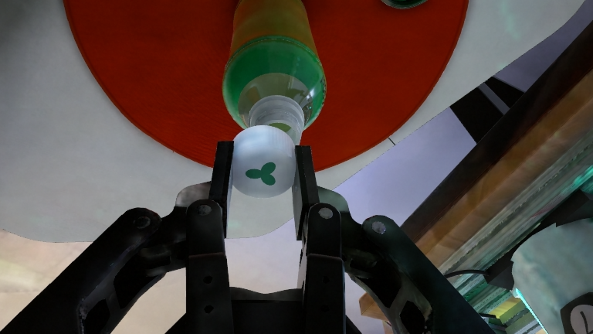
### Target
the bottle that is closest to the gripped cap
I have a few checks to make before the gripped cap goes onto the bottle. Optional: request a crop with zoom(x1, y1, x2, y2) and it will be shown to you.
zoom(180, 70, 330, 220)
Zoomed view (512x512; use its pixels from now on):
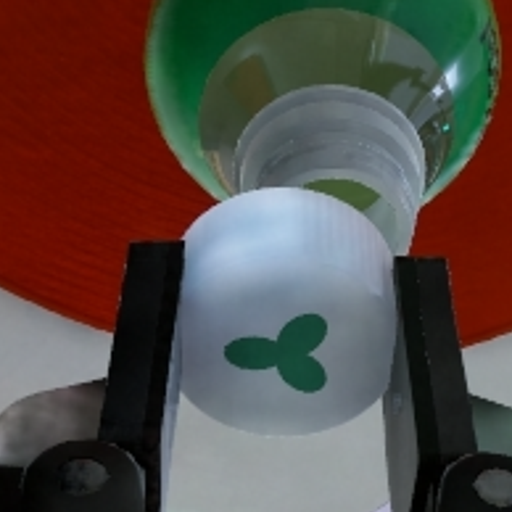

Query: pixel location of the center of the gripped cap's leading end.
[283, 279]

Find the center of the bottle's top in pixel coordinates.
[333, 235]

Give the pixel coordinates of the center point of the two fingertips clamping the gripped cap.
[282, 306]

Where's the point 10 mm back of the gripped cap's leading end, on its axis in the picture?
[283, 324]

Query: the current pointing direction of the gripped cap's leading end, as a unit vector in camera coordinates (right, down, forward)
[-0.07, -0.61, 0.79]

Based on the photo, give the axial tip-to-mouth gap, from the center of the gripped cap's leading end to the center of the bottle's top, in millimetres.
28.7

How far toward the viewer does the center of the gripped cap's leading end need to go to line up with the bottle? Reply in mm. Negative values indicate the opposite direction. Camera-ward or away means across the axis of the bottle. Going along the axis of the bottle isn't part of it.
-12.5

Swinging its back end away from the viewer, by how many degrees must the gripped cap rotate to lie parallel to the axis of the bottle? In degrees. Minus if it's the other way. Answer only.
0

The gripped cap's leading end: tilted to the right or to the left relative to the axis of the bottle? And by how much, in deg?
0 deg
